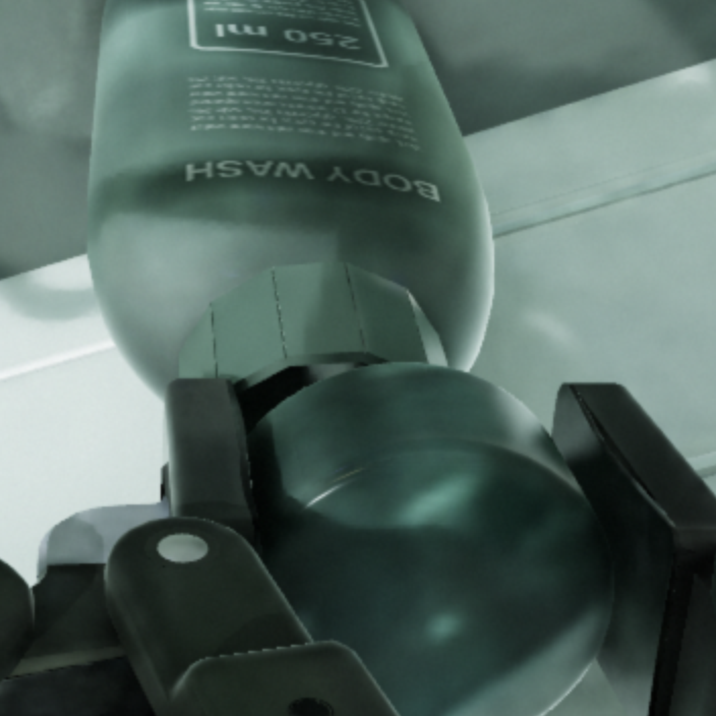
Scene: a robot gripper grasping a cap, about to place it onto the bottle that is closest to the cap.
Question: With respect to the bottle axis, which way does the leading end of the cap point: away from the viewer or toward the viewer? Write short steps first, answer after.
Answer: Leading end at (390, 504)
20 mm back along its center line: (425, 599)
If it were straight, that would be at (419, 630)
The difference has a component of 27.2 px toward the viewer
At about 7.37 px/mm, that's 27.2 / 7.37 = 3.7 mm
Its rear end leans asin(3.7 / 20) = 11° that way, so its leading end points away from the viewer
=> away
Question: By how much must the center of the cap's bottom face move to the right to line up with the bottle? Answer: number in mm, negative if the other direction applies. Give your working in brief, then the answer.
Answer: Leading end at (390, 504), bottle at (325, 471)
Gap along the axis ≈ 5.7 mm
Pushed straight on, it lands at (382, 472)
Its miss has a component of 56.0 px to the right
Scale that way ≈ 8.84 px/mm
Offset = 56.0 / 8.84 = 6.3 mm
=> -6.3
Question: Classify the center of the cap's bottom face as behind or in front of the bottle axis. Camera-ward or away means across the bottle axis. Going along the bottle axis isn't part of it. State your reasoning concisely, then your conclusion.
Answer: Leading end at (390, 504), bottle at (325, 471)
Gap along the axis ≈ 5.7 mm
Pushed straight on, it lands at (382, 472)
Its miss has a component of 13.0 px away from the viewer
Scale that way ≈ 6.9 px/mm
Offset = 13.0 / 6.9 = 1.9 mm
=> behind
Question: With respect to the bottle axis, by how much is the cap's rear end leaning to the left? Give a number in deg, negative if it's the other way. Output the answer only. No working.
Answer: -3
